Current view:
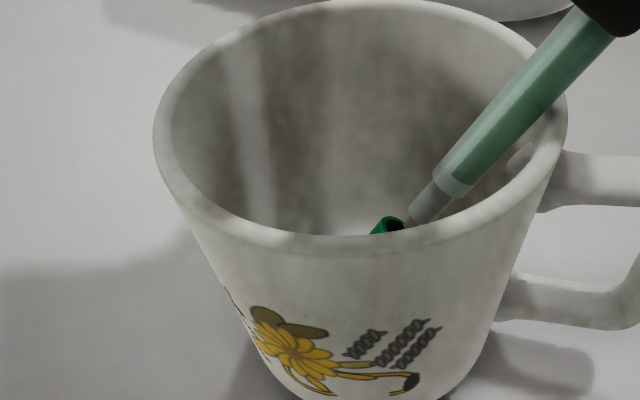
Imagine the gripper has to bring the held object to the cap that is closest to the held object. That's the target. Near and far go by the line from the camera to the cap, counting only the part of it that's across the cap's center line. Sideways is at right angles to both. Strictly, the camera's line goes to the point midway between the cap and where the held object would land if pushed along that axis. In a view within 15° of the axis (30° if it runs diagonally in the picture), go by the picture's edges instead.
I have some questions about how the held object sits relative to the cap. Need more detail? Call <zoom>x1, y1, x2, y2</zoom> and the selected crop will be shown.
<zoom>360, 130, 480, 250</zoom>
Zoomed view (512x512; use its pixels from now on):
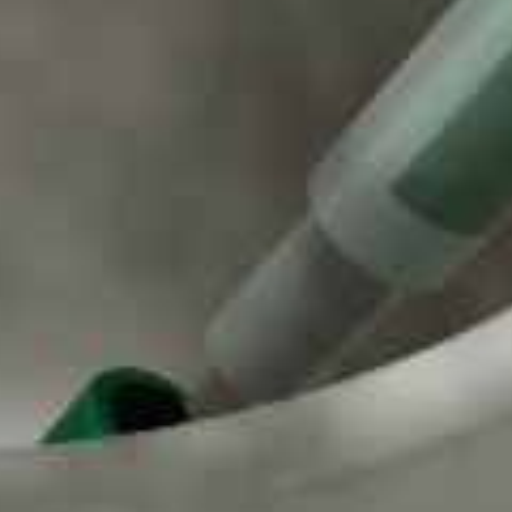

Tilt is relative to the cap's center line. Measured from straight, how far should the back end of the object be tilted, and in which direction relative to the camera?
2°, away from the camera

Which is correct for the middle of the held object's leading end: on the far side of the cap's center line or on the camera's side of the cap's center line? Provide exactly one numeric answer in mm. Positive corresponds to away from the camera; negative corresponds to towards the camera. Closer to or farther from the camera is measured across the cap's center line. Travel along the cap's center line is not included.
-2.5

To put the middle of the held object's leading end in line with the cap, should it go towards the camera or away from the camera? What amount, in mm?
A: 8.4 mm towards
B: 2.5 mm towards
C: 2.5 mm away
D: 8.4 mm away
C

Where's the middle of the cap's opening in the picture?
(157, 426)

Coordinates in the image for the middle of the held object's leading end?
(180, 442)

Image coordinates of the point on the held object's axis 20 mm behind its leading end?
(366, 239)

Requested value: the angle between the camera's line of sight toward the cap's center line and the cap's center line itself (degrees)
54

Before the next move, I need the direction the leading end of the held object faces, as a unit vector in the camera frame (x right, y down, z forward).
[-0.45, 0.62, 0.64]

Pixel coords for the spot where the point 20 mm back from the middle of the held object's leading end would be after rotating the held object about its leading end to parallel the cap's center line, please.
(367, 234)

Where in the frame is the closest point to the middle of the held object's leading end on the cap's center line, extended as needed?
(175, 406)
